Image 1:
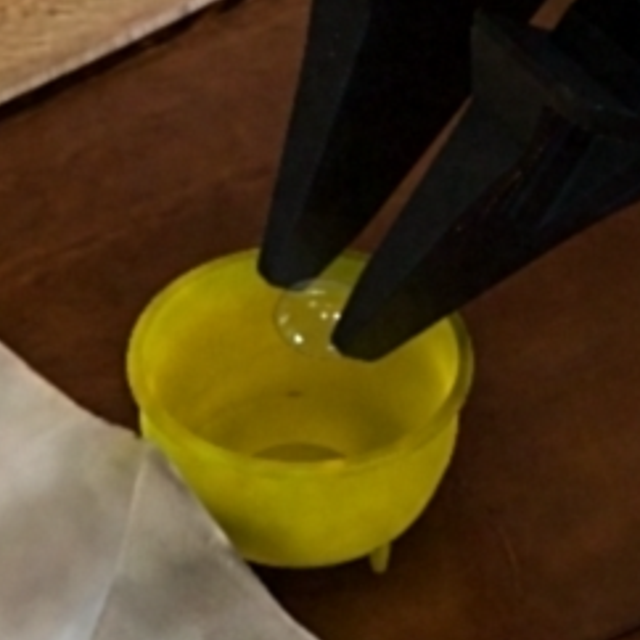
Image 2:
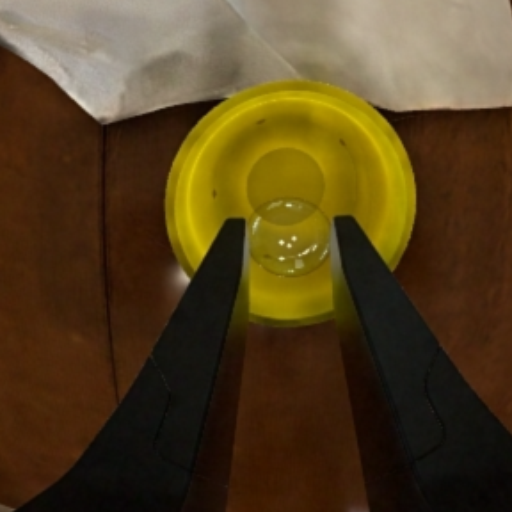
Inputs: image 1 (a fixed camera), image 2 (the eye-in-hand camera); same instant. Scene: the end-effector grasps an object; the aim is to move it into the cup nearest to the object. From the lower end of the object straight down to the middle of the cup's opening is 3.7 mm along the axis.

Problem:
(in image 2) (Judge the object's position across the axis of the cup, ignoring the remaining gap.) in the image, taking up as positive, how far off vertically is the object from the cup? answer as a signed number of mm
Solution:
-4.2 mm

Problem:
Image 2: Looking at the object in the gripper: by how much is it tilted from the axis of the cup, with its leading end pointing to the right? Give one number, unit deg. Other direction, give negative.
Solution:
-1

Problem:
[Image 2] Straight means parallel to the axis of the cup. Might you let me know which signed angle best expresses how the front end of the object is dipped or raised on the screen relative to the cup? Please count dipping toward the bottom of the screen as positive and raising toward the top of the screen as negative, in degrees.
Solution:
-10°

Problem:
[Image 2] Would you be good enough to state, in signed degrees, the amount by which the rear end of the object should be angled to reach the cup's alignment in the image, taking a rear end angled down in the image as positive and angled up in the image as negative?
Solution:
-10°
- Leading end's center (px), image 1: (323, 333)
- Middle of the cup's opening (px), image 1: (299, 354)
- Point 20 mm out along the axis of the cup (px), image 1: (298, 268)
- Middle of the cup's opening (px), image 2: (293, 210)
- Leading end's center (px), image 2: (288, 232)
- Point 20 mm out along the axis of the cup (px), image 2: (301, 232)
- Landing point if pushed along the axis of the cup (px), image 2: (287, 228)
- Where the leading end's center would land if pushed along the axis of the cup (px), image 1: (323, 349)
